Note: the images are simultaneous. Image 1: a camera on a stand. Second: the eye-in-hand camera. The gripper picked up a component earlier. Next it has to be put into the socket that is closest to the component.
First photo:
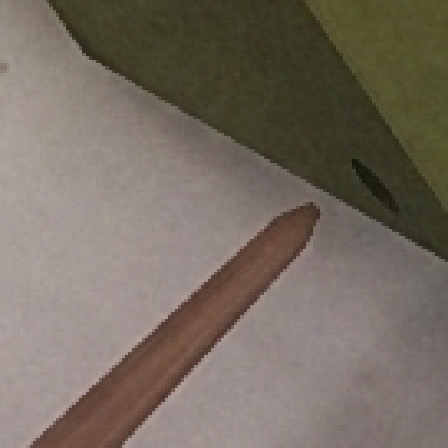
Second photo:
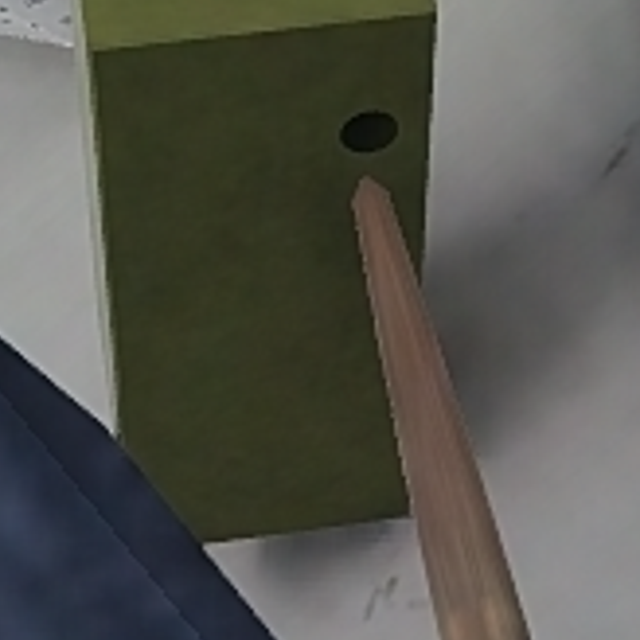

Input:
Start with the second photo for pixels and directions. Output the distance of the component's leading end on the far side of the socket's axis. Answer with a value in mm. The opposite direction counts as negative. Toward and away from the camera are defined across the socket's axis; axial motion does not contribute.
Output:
1.8
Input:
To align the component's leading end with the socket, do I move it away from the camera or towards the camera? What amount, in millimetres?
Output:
1.8 mm towards
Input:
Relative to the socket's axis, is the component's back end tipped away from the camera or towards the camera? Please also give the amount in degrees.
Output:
12° towards
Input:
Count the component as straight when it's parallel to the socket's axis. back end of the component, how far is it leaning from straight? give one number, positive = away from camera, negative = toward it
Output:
-12°
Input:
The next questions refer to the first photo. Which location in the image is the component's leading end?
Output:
[314, 208]
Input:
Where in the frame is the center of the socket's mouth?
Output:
[375, 187]
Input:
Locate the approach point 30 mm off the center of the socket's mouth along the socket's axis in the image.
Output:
[112, 415]
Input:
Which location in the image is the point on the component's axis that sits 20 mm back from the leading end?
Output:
[159, 363]
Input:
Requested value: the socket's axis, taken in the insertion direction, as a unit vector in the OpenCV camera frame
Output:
[0.75, -0.64, 0.16]
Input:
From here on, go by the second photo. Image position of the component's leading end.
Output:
[366, 182]
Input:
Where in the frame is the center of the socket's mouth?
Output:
[369, 132]
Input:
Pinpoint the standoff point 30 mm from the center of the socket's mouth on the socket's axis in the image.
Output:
[429, 358]
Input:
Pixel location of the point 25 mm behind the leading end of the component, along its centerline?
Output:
[405, 334]
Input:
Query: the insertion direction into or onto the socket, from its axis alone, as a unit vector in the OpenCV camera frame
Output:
[-0.16, -0.66, 0.73]
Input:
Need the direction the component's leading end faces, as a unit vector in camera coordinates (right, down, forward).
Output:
[-0.11, -0.50, 0.86]
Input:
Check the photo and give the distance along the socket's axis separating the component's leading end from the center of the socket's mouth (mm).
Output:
5.0
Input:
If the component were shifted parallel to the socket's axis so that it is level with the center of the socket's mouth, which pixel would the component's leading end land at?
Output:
[357, 147]
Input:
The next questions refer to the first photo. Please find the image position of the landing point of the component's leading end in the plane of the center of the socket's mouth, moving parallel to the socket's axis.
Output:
[358, 170]
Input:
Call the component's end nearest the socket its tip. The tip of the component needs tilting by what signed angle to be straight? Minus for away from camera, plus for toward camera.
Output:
+12°
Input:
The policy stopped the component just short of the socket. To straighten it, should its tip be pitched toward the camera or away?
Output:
Its tip should be pitched toward the camera.
